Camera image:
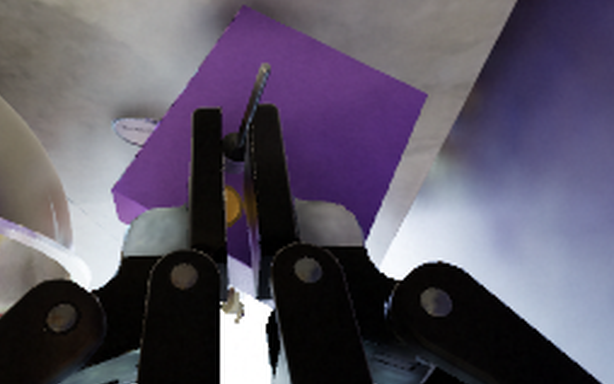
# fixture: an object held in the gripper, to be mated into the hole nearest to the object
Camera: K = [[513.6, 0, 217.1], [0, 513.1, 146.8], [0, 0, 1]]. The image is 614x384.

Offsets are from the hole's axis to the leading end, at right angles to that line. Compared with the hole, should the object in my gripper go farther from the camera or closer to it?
It should go closer to the camera.
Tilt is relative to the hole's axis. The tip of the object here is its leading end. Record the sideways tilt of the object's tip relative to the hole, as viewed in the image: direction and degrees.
Left, 2°
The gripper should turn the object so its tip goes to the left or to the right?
So the tip goes to the right.
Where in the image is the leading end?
(232, 162)
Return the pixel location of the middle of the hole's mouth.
(219, 205)
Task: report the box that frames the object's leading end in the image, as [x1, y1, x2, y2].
[218, 149, 246, 175]
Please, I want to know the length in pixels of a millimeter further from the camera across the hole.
3.5
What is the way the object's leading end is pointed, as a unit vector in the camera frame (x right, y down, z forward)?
[-0.13, 0.48, 0.87]
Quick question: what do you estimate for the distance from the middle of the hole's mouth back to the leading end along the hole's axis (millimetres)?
17
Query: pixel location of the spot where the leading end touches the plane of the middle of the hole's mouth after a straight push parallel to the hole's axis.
(224, 188)
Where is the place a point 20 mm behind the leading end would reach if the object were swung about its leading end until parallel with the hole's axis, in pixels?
(244, 121)
